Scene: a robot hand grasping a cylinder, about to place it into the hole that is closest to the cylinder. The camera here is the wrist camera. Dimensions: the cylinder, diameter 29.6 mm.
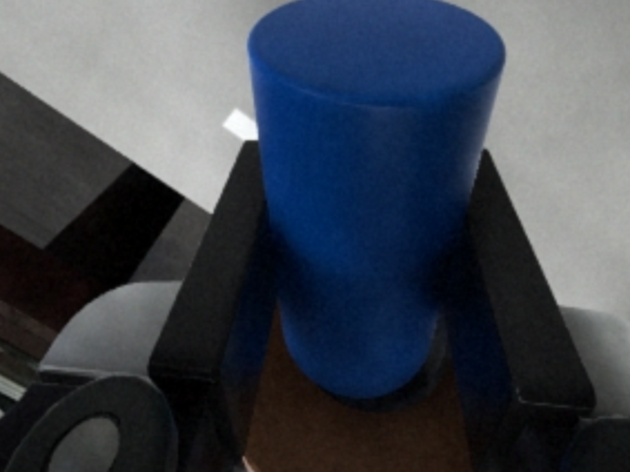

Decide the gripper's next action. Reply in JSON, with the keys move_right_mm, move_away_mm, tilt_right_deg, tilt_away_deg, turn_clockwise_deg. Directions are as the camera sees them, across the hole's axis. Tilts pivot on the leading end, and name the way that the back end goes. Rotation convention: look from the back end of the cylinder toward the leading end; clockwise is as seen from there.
{"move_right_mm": 2.9, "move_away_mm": 1.8, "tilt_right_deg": 1, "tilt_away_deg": -3, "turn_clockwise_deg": 0}
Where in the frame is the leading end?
(356, 311)
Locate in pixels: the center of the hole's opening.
(370, 313)
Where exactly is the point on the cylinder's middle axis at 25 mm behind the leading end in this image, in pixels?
(361, 228)
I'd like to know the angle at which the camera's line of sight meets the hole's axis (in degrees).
26
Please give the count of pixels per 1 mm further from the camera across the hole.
5.0
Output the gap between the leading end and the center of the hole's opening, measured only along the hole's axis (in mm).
3.3
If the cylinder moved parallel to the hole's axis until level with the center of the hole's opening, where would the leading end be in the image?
(355, 319)
